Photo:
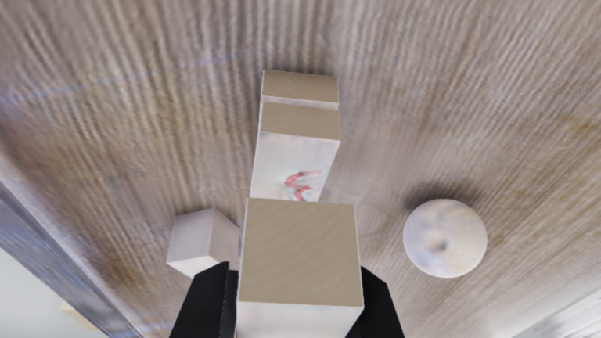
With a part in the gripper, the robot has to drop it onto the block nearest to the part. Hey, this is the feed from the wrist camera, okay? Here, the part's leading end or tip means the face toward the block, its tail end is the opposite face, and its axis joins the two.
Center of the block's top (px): [287, 184]
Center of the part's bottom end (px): [290, 251]
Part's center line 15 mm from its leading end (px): [289, 296]
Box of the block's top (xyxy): [247, 133, 338, 222]
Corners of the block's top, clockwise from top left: [255, 133], [338, 142], [310, 222], [247, 216]
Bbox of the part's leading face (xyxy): [243, 196, 355, 289]
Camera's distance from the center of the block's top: 17.3 cm
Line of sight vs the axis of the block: 56°
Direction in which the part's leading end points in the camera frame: [0.00, -0.79, 0.61]
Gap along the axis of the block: 3.66 cm
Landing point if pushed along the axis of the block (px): [293, 161]
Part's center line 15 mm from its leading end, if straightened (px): [288, 297]

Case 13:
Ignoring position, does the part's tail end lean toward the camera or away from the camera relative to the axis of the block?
Toward

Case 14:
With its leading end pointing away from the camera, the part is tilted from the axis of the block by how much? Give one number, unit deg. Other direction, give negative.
2

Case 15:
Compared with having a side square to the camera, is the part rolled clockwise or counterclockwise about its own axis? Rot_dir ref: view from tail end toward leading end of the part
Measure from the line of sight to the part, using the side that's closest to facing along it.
Clockwise

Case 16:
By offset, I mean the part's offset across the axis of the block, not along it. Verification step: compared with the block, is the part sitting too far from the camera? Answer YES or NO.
NO

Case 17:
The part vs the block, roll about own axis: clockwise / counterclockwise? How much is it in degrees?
2° counterclockwise
